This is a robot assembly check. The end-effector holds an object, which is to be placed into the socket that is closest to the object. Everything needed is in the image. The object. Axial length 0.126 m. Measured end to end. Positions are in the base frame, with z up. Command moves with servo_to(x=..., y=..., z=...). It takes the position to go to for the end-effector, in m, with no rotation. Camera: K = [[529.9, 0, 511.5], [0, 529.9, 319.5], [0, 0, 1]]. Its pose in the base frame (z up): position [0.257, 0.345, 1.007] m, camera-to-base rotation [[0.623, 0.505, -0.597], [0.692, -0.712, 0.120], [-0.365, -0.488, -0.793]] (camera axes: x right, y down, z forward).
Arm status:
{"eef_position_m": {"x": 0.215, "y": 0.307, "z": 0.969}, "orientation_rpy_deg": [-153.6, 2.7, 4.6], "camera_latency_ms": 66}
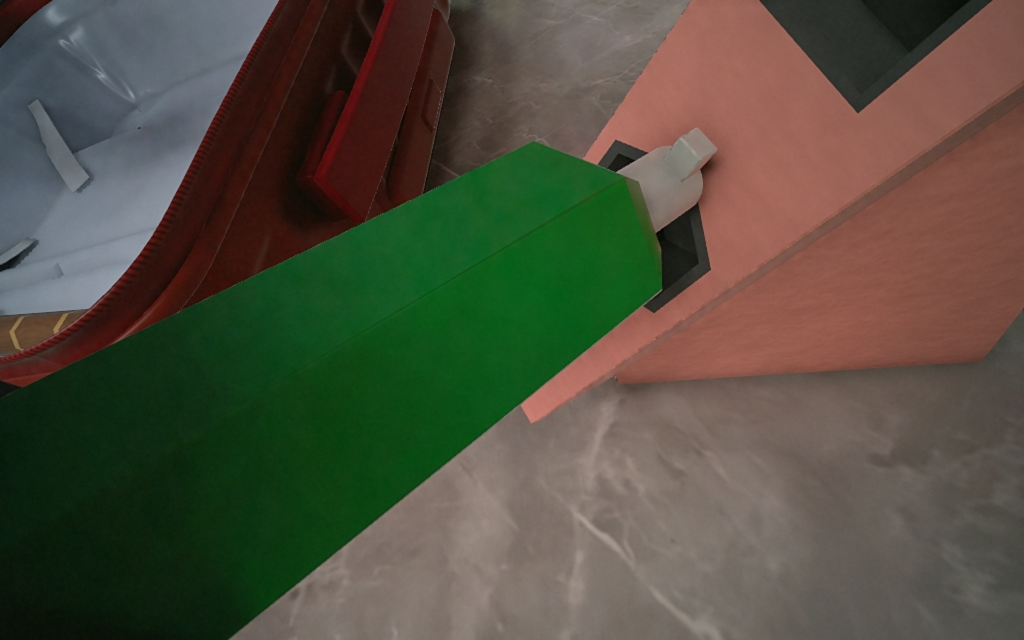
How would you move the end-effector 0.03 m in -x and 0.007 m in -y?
servo_to(x=0.185, y=0.300, z=0.969)
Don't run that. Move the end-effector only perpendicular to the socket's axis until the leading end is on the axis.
servo_to(x=0.205, y=0.299, z=0.955)
